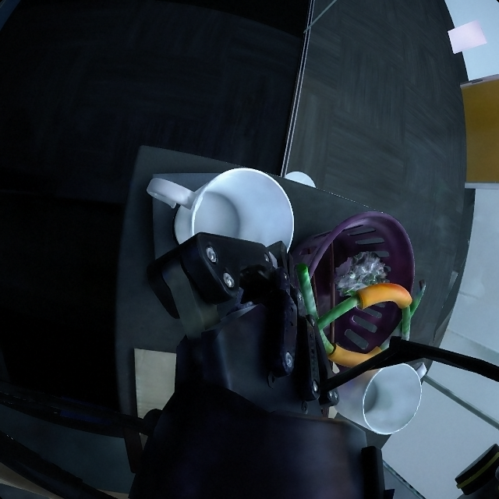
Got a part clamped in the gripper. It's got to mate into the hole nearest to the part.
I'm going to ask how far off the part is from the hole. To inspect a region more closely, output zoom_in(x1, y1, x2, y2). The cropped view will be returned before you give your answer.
zoom_in(170, 170, 300, 300)
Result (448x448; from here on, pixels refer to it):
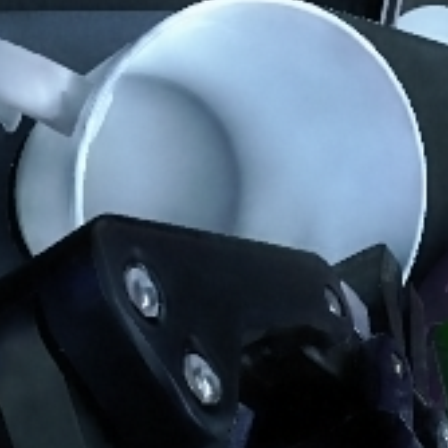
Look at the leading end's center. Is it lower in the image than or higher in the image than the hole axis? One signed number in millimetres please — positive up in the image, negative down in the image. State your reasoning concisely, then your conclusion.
Leading end at (128, 190), hole at (122, 200)
Gap along the axis ≈ 9.6 mm
Pushed straight in, it lands at (124, 188)
Its miss has a component of 12.1 px up in the image
Scale that way ≈ 3.5 px/mm
Offset = 12.1 / 3.5 = 3.5 mm
Answer: 3.5
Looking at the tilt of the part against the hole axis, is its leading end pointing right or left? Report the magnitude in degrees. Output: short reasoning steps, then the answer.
Leading end at (128, 190)
50 mm back along its center line: (201, 192)
If it were straight, that would be at (156, 206)
The difference has a component of 46.7 px right
At about 4.54 px/mm, that's 46.7 / 4.54 = 10.3 mm
Its rear end leans asin(10.3 / 50) = 12° that way, so its leading end points left
Answer: 12 degrees left
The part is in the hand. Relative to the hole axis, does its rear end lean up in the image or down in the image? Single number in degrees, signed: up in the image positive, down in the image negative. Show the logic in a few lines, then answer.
Leading end at (128, 190)
50 mm back along its center line: (201, 192)
If it were straight, that would be at (156, 206)
The difference has a component of 12.3 px up in the image
At about 4.6 px/mm, that's 12.3 / 4.6 = 2.7 mm
Its rear end leans asin(2.7 / 50) = 3° that way, so its leading end points down in the image
Answer: 3
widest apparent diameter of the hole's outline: 236 px
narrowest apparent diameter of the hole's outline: 226 px
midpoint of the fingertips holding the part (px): (362, 291)
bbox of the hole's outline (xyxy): [5, 82, 235, 315]
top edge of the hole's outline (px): (120, 81)
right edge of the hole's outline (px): (237, 196)
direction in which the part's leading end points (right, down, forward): [-0.48, -0.10, 0.87]
